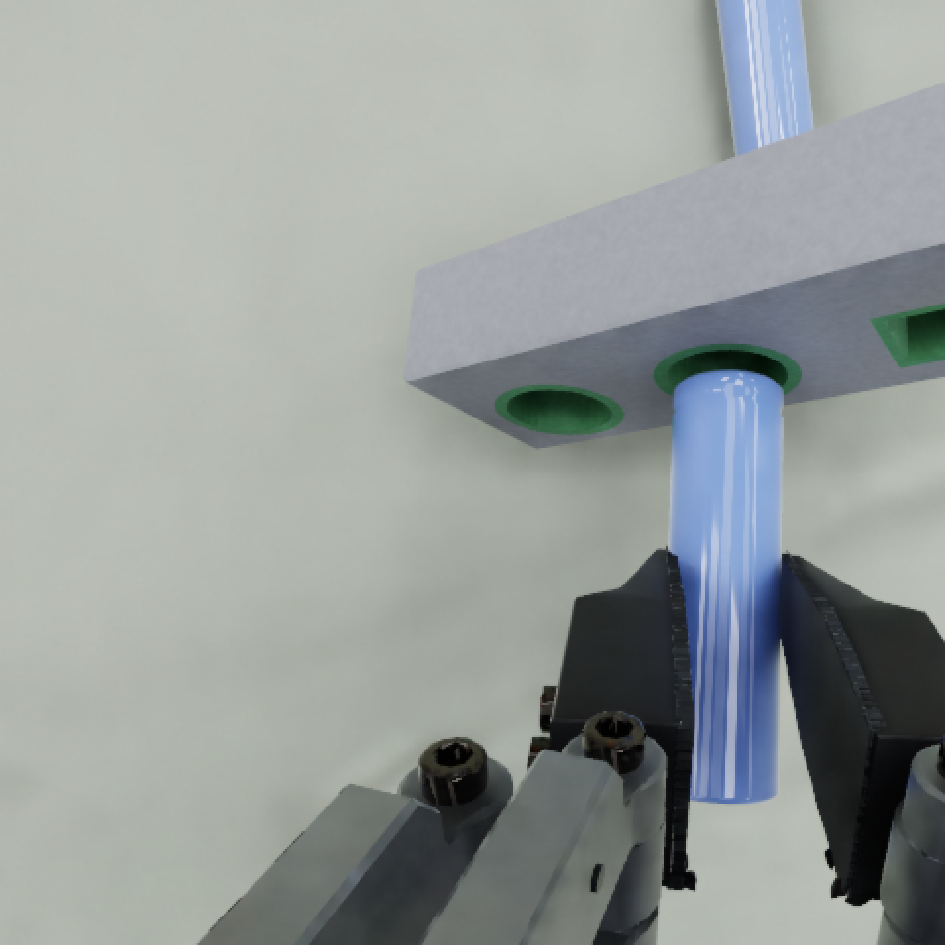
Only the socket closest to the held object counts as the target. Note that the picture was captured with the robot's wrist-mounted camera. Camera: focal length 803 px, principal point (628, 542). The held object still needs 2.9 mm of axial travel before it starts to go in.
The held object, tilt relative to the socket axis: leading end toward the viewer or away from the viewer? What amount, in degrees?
Toward, 4 degrees
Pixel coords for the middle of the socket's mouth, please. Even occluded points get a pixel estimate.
(726, 377)
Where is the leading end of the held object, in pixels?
(728, 387)
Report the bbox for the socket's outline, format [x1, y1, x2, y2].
[667, 350, 787, 401]
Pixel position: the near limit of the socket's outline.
(727, 349)
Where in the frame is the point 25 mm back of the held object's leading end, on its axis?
(725, 536)
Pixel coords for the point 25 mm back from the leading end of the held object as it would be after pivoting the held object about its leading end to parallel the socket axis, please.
(724, 534)
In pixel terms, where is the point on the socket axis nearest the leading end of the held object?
(726, 393)
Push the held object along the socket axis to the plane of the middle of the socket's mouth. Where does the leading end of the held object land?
(728, 371)
